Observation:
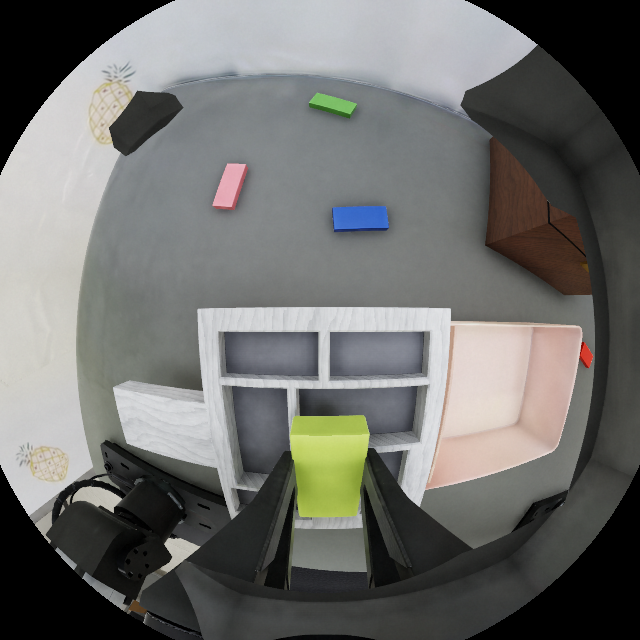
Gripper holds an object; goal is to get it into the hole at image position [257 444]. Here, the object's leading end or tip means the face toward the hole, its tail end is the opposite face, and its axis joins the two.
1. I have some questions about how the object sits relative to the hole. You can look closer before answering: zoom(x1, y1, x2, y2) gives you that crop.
zoom(100, 230, 480, 610)
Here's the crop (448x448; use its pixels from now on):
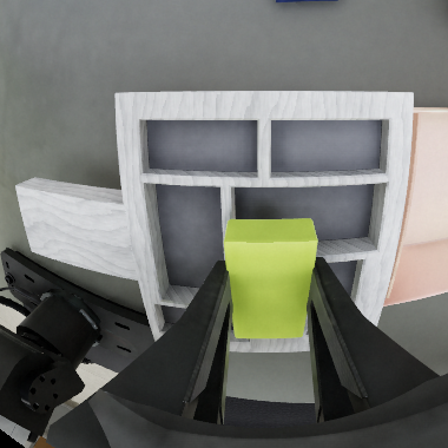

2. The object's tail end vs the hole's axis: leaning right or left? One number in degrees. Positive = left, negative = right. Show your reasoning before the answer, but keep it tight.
Leading end at [269, 276]
10 mm back along its center line: [269, 294]
If it were straight, that would be at [269, 291]
The difference has a component of 1.1 px right
At about 2.74 px/mm, that's 1.1 / 2.74 = 0.4 mm
Its tail end leans asin(0.4 / 10) = 2° that way, so its leading end points left
Final answer: -2

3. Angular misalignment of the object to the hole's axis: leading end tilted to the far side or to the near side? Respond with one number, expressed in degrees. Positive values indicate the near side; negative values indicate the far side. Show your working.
If it were straight, the object would be seen about 38° from end-on
It's seen about 47° from end-on
Its tail end leans 47 - 38 = 9° to the far side, so its leading end points to the near side
Final answer: 9

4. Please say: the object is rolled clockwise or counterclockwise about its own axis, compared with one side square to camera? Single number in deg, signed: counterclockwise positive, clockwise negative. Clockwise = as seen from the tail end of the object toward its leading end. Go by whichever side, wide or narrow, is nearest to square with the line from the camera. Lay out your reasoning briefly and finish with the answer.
Across its leading end, its midline runs from [232, 275] to [306, 274]
Square to the camera, that would run from [232, 276] to [306, 274]
So it's rolled about 1° clockwise
Final answer: -1

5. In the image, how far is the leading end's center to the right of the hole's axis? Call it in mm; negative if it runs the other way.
34.5
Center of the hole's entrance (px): [186, 252]
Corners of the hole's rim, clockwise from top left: [141, 182], [221, 186], [228, 308], [160, 300]
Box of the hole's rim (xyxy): [141, 182, 228, 308]
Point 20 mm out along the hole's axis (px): [172, 280]
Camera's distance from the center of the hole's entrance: 12.5 cm
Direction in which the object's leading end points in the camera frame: [0.01, -0.22, 0.98]
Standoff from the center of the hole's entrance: 7.3 mm
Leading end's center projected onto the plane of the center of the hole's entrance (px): [269, 265]
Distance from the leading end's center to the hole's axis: 34.6 mm
